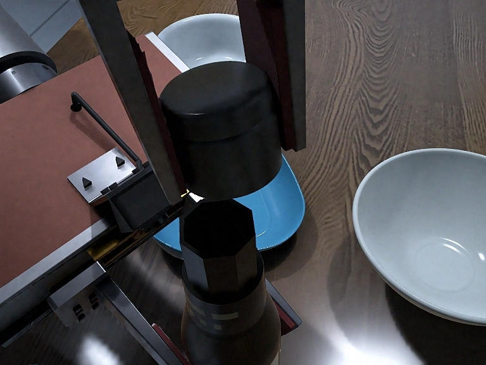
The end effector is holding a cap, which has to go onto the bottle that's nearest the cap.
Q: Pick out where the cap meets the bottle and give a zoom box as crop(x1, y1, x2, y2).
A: crop(90, 10, 370, 290)
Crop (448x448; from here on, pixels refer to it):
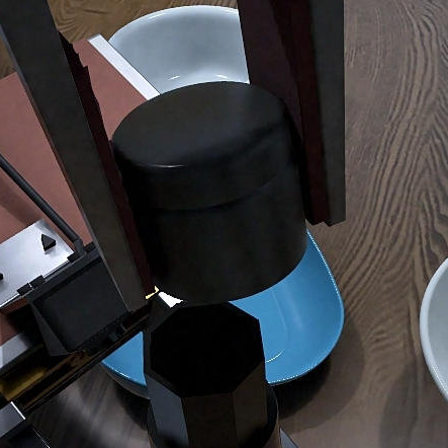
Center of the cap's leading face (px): (225, 247)
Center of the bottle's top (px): (202, 345)
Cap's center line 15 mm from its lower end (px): (209, 180)
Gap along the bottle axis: 19.5 mm
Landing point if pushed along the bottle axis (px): (231, 313)
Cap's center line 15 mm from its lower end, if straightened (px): (220, 185)

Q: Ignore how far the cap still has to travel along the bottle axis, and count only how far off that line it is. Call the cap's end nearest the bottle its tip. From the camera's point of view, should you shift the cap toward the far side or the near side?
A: The near side

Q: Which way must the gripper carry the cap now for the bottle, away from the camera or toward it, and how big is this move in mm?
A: Toward the camera, 7.4 mm.

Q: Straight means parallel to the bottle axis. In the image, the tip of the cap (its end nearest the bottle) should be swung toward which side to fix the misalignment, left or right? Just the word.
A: left

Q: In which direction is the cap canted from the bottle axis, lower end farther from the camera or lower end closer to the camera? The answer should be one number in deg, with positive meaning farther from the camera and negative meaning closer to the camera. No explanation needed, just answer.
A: -8

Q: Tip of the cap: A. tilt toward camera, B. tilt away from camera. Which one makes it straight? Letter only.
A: B
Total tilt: 10°
